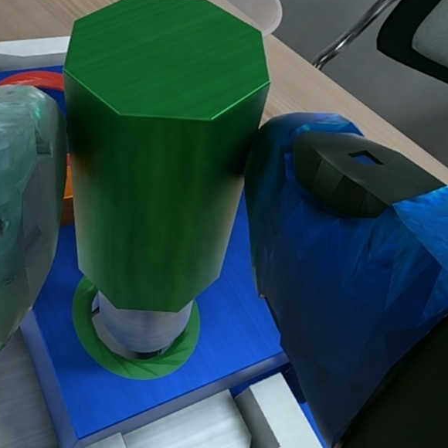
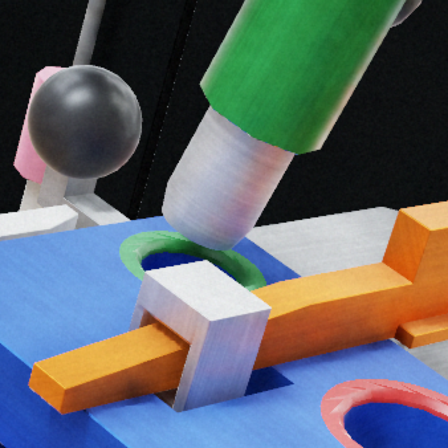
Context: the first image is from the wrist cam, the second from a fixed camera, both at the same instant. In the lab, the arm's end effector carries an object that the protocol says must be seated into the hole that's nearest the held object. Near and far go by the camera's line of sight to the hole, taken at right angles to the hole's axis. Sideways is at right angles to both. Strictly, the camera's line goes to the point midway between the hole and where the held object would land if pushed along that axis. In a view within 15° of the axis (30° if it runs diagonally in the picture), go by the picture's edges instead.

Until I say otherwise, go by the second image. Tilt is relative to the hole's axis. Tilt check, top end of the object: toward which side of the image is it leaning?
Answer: Right

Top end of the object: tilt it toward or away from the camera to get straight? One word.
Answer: toward

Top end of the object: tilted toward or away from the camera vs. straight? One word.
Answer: away

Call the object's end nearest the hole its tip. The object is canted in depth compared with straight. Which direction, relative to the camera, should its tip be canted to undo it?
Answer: Away from the camera

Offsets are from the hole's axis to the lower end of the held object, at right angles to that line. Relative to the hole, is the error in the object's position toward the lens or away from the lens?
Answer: Away from the lens

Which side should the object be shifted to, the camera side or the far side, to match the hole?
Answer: The camera side, 3.5 mm.

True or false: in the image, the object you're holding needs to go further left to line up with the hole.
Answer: False

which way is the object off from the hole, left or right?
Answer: left

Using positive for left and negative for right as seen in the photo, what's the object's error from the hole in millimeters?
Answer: +1.3 mm
